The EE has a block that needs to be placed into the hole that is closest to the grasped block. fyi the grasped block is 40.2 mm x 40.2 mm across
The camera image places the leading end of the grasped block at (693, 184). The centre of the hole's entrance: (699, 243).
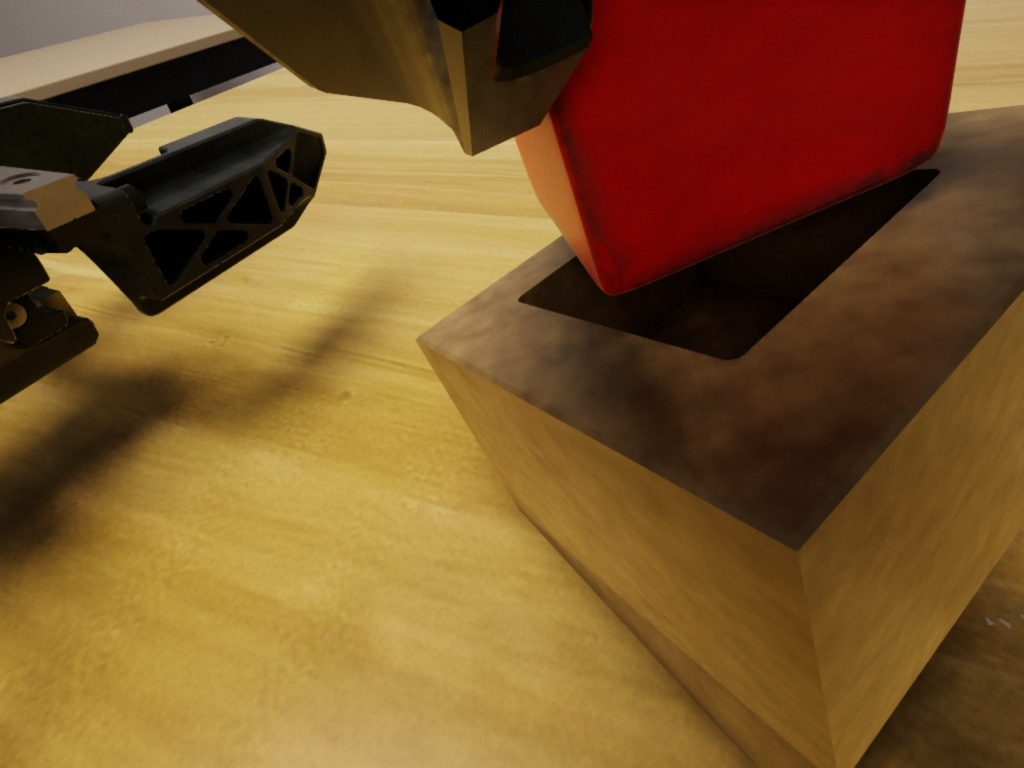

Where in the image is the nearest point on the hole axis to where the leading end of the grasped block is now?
(689, 200)
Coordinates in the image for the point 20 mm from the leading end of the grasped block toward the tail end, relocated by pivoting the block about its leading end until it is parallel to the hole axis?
(659, 30)
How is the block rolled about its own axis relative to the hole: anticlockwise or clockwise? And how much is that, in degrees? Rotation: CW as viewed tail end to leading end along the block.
Clockwise, 26°
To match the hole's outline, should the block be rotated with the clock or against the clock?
against
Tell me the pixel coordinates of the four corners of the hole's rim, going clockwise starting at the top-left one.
(514, 300), (680, 179), (945, 168), (734, 363)
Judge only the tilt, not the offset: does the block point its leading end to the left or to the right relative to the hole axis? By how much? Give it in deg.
Left, 4°
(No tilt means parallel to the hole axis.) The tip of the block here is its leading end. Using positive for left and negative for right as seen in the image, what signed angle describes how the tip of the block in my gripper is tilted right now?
4°
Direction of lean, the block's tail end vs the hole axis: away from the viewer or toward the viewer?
Toward
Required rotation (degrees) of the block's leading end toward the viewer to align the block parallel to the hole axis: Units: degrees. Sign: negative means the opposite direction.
+5
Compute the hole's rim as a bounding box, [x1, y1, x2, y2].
[514, 168, 945, 363]
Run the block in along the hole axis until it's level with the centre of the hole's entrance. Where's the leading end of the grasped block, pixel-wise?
(702, 227)
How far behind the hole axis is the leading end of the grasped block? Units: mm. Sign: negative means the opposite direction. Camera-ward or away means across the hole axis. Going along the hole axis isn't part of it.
+5.3
